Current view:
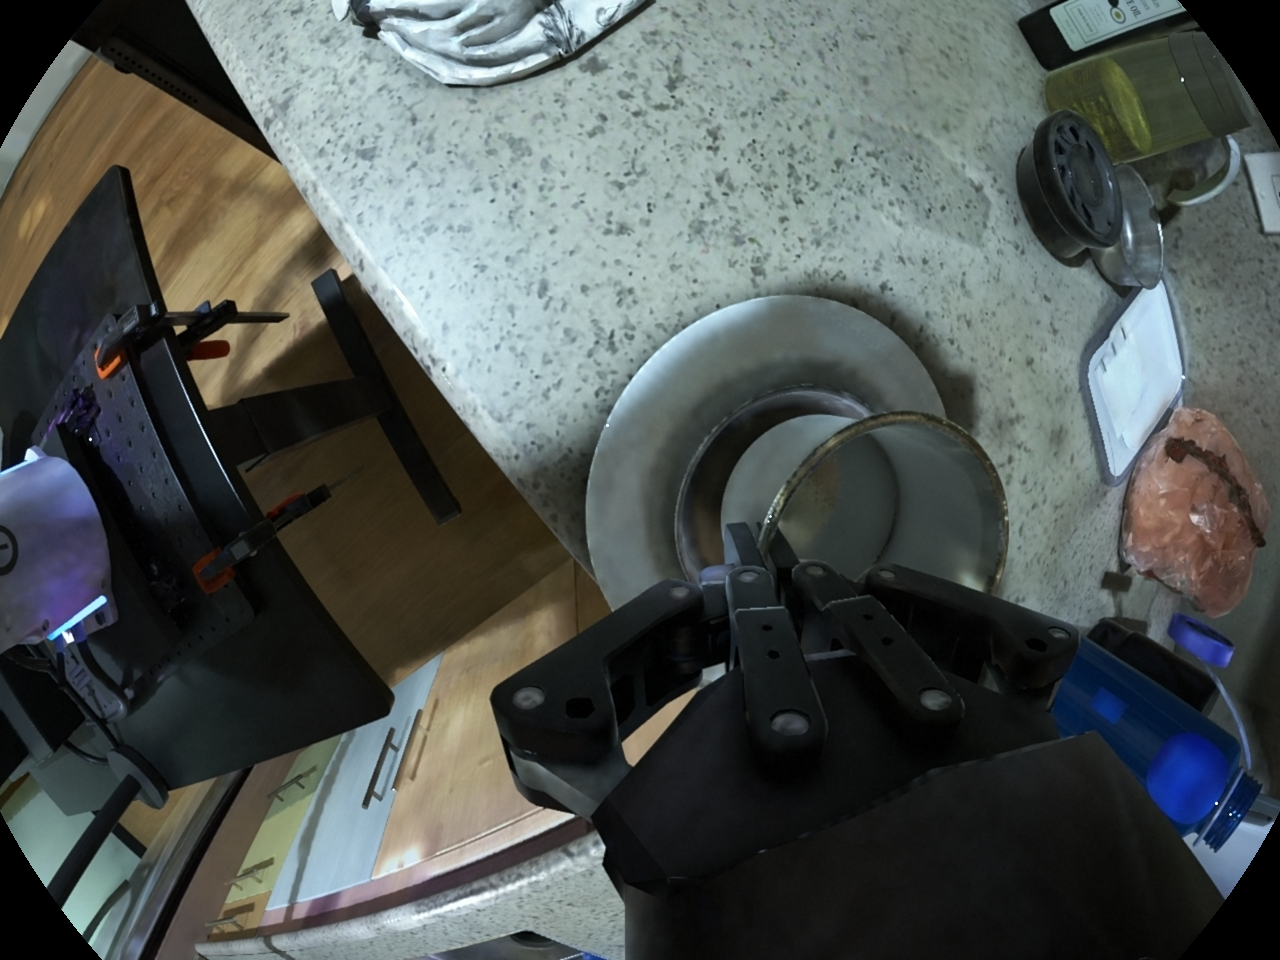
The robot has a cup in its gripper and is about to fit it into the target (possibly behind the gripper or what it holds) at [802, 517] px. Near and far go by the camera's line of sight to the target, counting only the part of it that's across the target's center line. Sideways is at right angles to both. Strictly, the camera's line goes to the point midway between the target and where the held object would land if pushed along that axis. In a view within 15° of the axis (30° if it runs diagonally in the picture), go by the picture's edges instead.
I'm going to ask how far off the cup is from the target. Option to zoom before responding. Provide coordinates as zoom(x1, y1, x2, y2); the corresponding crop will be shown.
zoom(620, 200, 1110, 690)
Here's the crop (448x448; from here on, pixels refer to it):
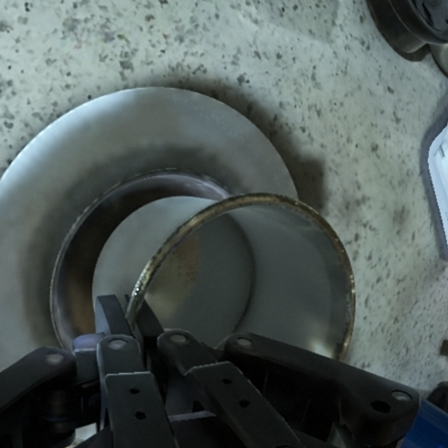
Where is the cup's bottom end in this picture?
(178, 286)
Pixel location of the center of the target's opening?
(167, 289)
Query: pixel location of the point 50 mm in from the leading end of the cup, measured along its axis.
(220, 313)
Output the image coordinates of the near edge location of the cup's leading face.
(108, 238)
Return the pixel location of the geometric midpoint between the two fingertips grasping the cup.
(116, 321)
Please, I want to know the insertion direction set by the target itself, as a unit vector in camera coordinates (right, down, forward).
[-0.14, -0.24, 0.96]
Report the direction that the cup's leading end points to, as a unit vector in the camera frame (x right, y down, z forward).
[-0.03, -0.16, 0.99]
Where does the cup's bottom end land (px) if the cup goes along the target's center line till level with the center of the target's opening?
(164, 276)
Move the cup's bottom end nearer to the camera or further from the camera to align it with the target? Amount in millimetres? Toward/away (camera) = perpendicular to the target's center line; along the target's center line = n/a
Further, 6.6 mm
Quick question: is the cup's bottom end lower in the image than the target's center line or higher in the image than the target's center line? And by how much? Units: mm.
Higher, 5.0 mm
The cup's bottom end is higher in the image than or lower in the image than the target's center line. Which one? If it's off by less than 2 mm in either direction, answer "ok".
Higher
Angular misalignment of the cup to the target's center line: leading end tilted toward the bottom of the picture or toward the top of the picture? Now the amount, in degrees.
0 degrees
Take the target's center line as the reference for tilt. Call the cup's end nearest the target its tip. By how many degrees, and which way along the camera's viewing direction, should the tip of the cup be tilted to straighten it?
8° toward the camera
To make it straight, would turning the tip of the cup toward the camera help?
Yes
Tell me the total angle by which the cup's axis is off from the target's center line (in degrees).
8 degrees
